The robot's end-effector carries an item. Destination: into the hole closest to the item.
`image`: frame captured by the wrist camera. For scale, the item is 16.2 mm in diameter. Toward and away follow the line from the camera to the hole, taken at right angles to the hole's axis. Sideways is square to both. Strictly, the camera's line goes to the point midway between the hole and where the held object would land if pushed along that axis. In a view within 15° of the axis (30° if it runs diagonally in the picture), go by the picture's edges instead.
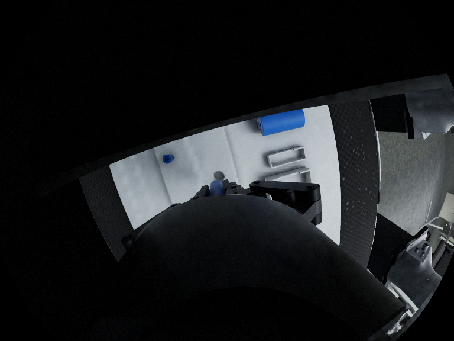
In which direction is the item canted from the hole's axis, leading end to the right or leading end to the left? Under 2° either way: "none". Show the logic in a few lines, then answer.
Leading end at [216, 186]
20 mm back along its center line: [217, 192]
If it were straight, that would be at [214, 191]
The difference has a component of 2.8 px to the right
At about 0.93 px/mm, that's 2.8 / 0.93 = 3.0 mm
Its back end leans asin(3.0 / 20) = 9° that way, so its leading end points to the left
Final answer: left
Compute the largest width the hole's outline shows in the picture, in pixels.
12
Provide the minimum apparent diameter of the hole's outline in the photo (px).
12
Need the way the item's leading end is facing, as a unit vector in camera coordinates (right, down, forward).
[-0.11, -0.21, 0.97]
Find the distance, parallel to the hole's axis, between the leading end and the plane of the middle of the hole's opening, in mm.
Hard to tell when looking along the axis: probably 29 to 53 mm. A look from the side would settle it.
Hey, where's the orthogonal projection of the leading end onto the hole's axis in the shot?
[215, 183]
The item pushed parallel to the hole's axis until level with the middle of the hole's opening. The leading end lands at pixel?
[219, 179]
